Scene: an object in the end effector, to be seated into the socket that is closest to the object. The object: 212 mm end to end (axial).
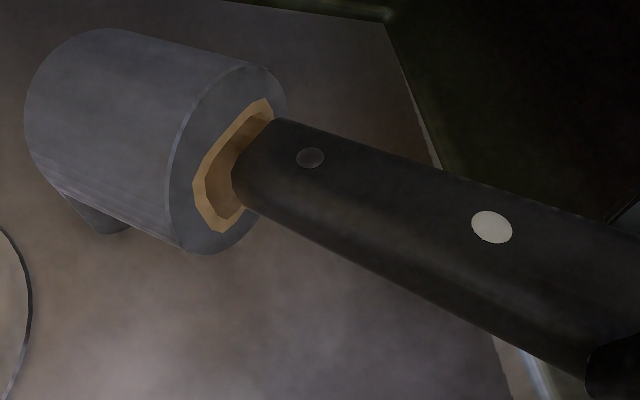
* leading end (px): [264, 163]
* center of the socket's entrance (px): [243, 166]
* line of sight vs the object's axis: 54 degrees
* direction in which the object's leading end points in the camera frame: [-0.84, -0.36, 0.40]
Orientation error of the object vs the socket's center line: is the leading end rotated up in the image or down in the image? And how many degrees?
up, 2 degrees
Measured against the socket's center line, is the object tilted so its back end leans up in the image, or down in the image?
down
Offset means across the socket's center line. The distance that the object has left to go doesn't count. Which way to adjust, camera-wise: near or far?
Near.
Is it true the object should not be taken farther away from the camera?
Yes
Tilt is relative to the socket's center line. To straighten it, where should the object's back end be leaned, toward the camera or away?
It should be leaned away from the camera.
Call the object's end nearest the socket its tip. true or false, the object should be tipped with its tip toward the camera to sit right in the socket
true
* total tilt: 9 degrees
